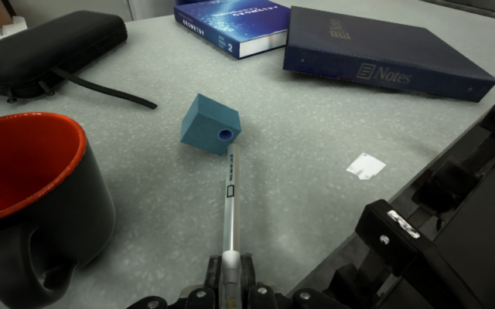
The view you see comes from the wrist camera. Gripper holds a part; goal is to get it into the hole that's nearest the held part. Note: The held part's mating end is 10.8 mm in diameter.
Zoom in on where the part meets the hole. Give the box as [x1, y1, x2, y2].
[190, 100, 290, 200]
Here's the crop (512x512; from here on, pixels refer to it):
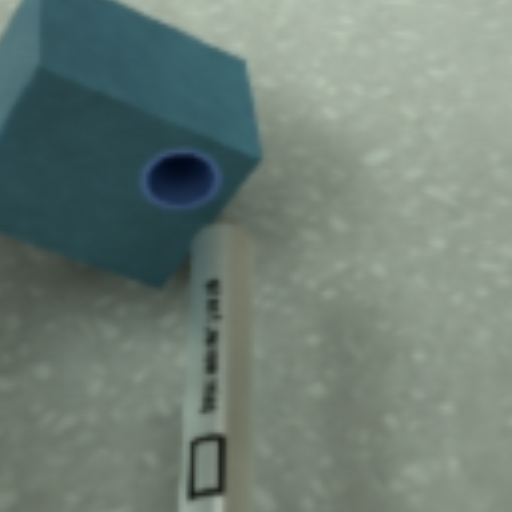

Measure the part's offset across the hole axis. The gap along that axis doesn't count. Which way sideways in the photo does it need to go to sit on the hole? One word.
left

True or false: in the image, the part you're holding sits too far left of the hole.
False

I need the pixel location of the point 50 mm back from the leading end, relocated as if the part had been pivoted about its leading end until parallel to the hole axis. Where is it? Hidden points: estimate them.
[252, 468]

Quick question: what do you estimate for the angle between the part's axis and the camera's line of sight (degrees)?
43°

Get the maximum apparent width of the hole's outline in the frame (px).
67 px

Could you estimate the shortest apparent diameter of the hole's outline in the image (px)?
50 px

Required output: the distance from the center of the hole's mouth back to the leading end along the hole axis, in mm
20.6 mm

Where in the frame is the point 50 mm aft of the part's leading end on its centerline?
[217, 468]

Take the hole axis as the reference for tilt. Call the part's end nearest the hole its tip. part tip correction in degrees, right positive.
-6

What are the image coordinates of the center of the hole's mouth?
[180, 180]

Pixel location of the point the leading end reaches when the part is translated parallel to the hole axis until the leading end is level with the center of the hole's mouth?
[212, 167]

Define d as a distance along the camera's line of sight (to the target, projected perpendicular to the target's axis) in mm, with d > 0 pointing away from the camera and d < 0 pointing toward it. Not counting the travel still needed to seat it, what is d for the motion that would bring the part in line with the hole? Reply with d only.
2.1

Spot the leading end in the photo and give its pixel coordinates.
[222, 242]
